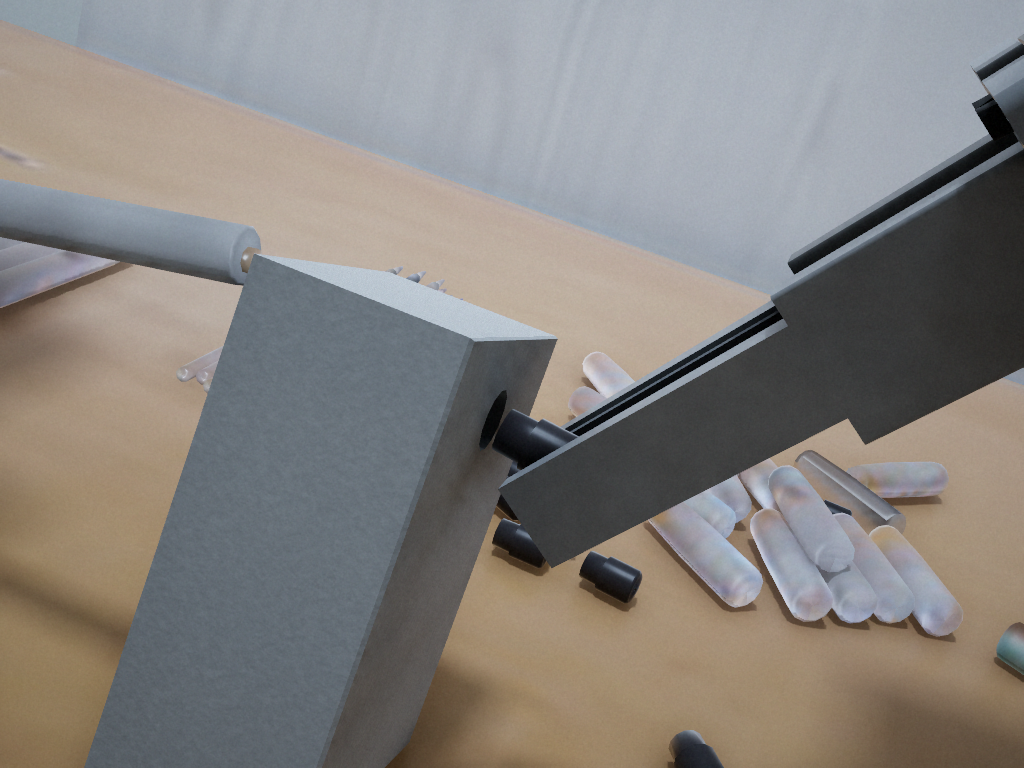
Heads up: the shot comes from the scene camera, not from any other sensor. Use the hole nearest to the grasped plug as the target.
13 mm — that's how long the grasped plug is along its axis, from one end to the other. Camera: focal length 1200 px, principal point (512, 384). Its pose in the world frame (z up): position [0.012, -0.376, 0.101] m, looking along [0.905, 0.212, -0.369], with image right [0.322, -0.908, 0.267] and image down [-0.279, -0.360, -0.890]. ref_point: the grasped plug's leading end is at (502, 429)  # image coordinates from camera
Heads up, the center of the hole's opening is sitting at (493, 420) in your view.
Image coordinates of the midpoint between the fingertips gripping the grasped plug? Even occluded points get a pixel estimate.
(552, 496)
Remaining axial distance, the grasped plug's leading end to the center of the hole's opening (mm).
1.9 mm
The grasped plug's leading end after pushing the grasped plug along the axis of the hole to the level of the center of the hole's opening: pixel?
(491, 424)
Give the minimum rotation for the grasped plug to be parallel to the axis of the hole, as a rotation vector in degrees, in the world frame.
[-6, 0, 0]
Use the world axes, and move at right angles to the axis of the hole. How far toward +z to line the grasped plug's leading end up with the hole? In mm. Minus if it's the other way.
0.5
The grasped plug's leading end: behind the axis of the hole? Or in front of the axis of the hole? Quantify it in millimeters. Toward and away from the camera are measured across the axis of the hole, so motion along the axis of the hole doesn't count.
in front, 0.3 mm
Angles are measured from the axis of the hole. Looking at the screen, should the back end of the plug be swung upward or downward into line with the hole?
upward
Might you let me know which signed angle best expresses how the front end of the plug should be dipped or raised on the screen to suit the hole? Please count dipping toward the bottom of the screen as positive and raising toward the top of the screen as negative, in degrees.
+5°
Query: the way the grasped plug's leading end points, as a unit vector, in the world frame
[-0.01, 0.99, 0.11]
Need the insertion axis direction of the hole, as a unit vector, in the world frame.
[0.00, 1.00, 0.00]
